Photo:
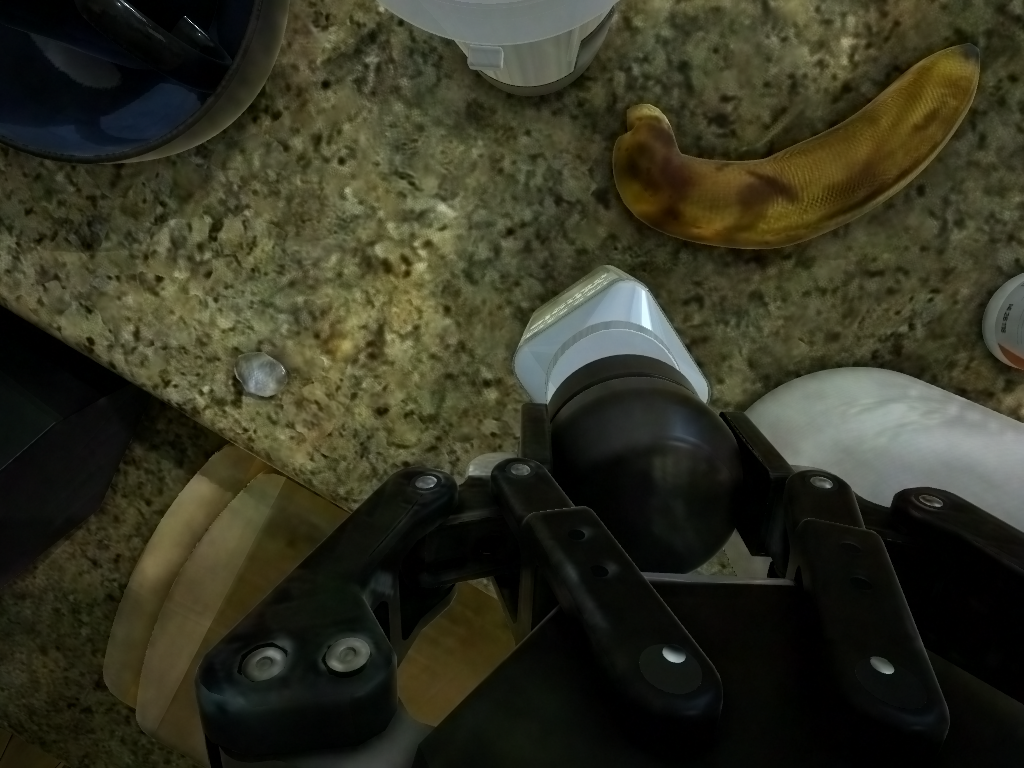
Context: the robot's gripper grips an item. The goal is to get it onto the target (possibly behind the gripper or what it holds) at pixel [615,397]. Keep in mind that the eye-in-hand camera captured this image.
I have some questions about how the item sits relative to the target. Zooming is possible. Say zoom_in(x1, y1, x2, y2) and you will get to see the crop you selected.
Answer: zoom_in(460, 270, 810, 620)
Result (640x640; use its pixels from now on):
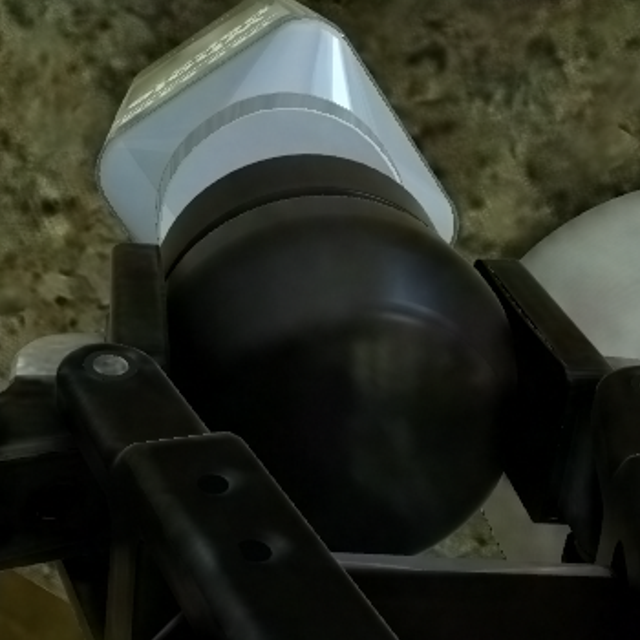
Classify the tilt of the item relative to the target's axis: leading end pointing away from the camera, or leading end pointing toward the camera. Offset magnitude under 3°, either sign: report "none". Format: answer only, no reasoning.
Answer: toward
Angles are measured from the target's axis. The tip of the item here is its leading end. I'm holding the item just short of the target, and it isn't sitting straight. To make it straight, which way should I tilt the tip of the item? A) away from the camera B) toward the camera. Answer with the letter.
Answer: A
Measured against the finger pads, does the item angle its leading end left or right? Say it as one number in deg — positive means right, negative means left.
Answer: -0.7
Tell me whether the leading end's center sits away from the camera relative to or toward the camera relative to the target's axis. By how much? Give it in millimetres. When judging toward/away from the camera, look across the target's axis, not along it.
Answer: away, 7.3 mm
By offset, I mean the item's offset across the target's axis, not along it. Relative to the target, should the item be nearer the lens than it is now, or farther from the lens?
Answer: Nearer
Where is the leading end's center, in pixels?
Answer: (296, 285)
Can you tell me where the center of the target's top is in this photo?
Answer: (283, 233)
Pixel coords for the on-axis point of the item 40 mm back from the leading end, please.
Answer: (341, 443)
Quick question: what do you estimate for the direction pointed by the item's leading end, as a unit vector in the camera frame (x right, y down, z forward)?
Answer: [0.02, -0.45, 0.89]
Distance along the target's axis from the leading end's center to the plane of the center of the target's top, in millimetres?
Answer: 6.6 mm
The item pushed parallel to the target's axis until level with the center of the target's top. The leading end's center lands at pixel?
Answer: (292, 274)
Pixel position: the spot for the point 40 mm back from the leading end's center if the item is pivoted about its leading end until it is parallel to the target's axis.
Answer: (324, 381)
